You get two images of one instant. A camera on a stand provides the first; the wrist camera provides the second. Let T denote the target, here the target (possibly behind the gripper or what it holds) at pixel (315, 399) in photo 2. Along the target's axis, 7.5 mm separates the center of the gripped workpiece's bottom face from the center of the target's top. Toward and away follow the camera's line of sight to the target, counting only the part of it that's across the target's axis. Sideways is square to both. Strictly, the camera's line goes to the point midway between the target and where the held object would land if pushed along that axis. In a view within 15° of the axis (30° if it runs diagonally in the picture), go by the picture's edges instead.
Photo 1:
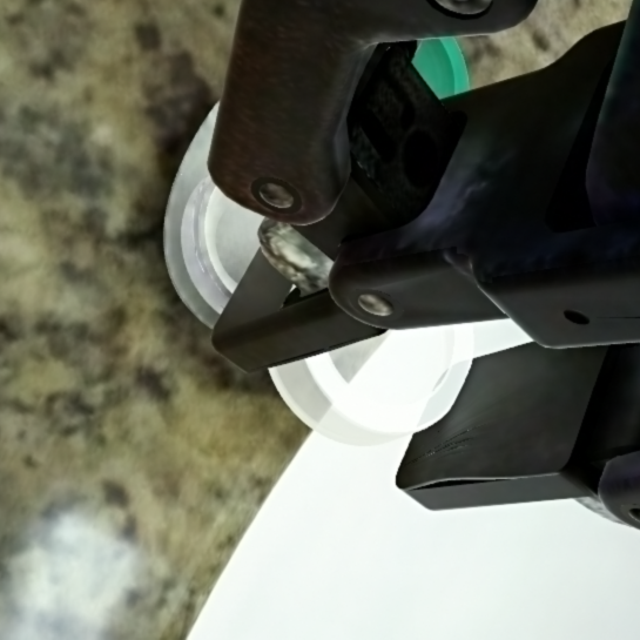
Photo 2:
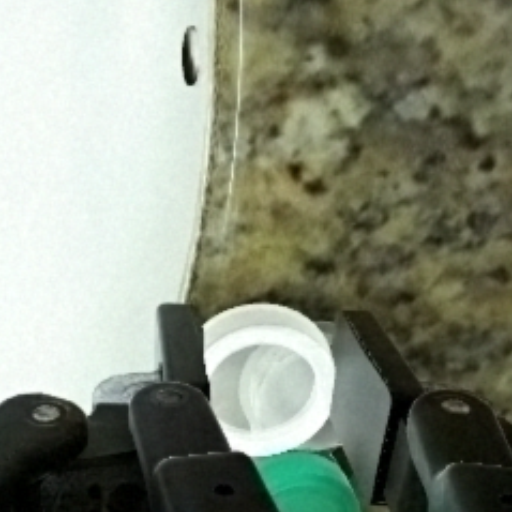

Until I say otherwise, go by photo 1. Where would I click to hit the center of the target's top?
(278, 236)
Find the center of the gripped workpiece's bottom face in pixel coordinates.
(355, 337)
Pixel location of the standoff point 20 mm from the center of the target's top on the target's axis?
(349, 206)
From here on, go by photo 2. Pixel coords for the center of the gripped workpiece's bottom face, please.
(255, 373)
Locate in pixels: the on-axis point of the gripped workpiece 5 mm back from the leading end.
(258, 384)
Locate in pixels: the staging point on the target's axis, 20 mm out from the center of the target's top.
(336, 447)
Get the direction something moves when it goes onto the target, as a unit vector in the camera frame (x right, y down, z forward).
[0.02, -0.42, 0.91]
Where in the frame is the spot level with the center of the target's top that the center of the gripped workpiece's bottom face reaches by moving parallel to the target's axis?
(249, 358)
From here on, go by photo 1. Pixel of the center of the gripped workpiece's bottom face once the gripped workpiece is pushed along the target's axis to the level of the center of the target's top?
(328, 345)
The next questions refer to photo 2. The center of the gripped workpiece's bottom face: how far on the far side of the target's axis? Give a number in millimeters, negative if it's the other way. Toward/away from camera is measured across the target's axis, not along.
-15
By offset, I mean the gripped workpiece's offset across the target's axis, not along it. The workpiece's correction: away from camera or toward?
Away from the camera.
